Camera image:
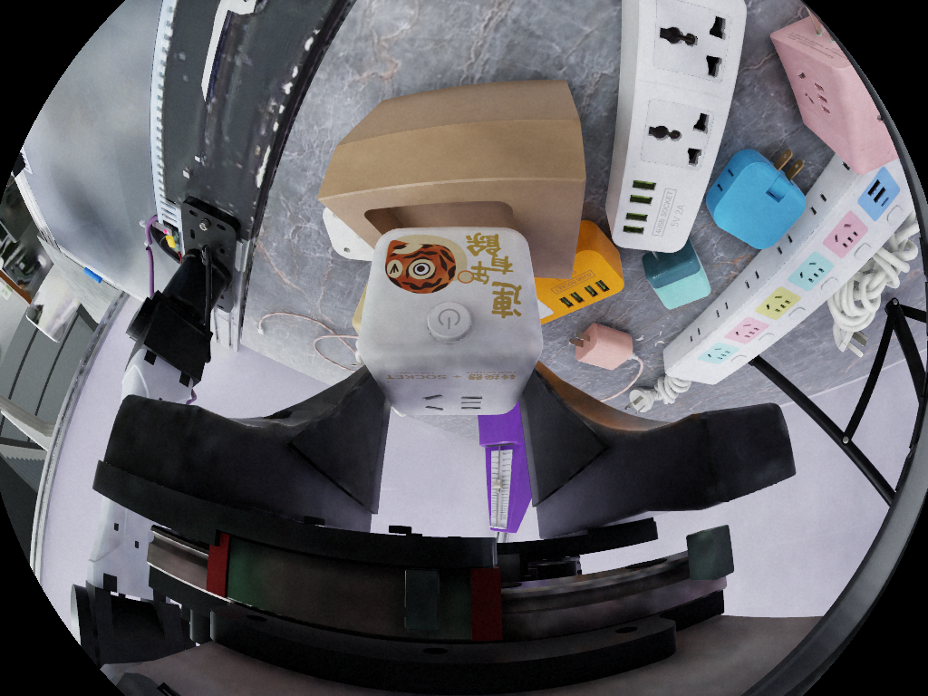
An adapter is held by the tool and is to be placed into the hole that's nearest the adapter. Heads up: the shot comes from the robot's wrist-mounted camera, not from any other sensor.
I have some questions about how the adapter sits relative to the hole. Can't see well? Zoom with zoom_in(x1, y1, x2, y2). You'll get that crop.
zoom_in(270, 60, 600, 390)
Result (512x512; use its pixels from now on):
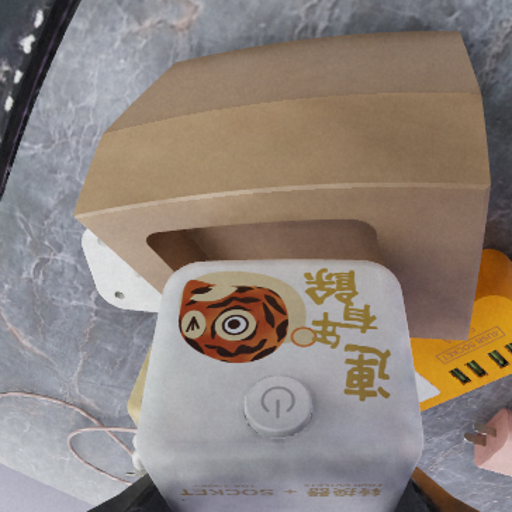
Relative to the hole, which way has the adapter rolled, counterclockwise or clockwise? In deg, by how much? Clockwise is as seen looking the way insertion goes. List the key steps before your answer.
Across its leading end, its midline runs from (199, 328) to (369, 327)
Matched to the hole, that would run from (204, 339) to (369, 314)
So it's rolled about 13° clockwise
Answer: 13° clockwise
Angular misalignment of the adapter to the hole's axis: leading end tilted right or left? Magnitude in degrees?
5° left
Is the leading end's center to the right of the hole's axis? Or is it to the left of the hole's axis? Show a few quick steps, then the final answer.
Leading end at (284, 326), hole at (280, 280)
Gap along the axis ≈ 15.0 mm
Pushed straight in, it lands at (290, 280)
Its miss has a component of 9.3 px right
Scale that way ≈ 3.41 px/mm
Offset = 9.3 / 3.41 = 2.7 mm
Answer: Right
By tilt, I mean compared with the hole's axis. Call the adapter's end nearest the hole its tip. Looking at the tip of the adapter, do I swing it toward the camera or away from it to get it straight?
Toward
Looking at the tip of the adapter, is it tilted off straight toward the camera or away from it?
Away
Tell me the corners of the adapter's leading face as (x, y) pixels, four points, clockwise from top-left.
(183, 258), (381, 256), (359, 380), (212, 380)
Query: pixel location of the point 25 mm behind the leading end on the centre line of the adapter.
(283, 401)
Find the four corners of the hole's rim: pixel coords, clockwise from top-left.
(137, 234), (373, 218), (394, 323), (222, 322)
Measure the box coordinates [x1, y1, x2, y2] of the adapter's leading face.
[183, 256, 381, 380]
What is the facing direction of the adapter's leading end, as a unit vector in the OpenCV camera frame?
[-0.01, -0.89, 0.45]
